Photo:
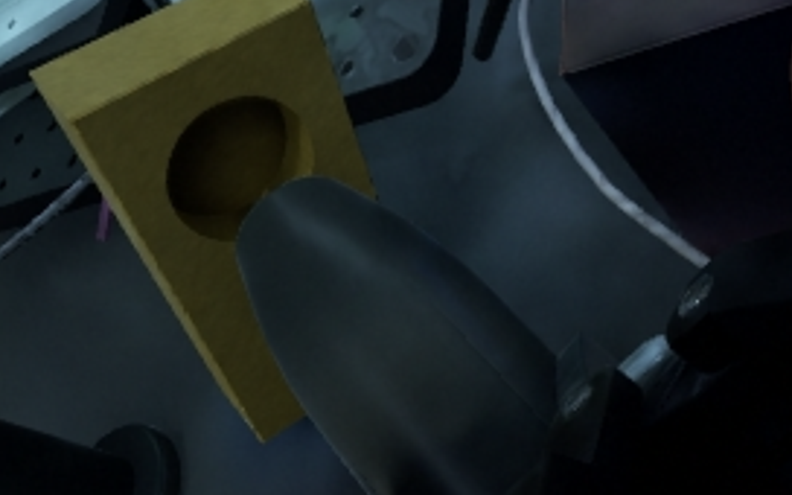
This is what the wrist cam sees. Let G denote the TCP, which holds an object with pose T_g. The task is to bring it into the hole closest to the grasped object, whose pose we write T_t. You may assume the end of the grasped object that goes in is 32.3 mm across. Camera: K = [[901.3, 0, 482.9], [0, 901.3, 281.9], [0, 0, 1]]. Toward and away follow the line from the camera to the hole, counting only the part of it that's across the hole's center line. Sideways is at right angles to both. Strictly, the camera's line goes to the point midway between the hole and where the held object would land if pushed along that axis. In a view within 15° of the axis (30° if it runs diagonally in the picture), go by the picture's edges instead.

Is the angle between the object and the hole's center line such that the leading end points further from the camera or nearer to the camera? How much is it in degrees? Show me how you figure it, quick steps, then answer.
Leading end at [289, 223]
50 mm back along its center line: [444, 402]
If it were straight, that would be at [433, 358]
The difference has a component of 46.8 px further from the camera
At about 3.71 px/mm, that's 46.8 / 3.71 = 12.6 mm
Its rear end leans asin(12.6 / 50) = 15° that way, so its leading end points nearer to the camera
Final answer: 15 deg nearer

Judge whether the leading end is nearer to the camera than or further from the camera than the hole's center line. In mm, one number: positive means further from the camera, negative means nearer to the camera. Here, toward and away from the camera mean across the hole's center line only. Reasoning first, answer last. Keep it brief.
Leading end at [289, 223], hole at [243, 171]
Gap along the axis ≈ 34.7 mm
Pushed straight in, it lands at [216, 155]
Its miss has a component of 30.7 px nearer to the camera
Scale that way ≈ 3.88 px/mm
Offset = 30.7 / 3.88 = 7.9 mm
Final answer: -7.9

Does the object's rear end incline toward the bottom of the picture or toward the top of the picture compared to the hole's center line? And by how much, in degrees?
5 deg down
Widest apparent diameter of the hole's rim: 157 px
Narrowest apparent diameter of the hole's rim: 134 px
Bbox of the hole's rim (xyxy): [166, 96, 313, 241]
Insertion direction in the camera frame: [-0.60, -0.48, 0.64]
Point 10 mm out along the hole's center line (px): [263, 189]
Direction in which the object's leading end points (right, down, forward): [-0.63, -0.65, 0.44]
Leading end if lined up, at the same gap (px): [317, 239]
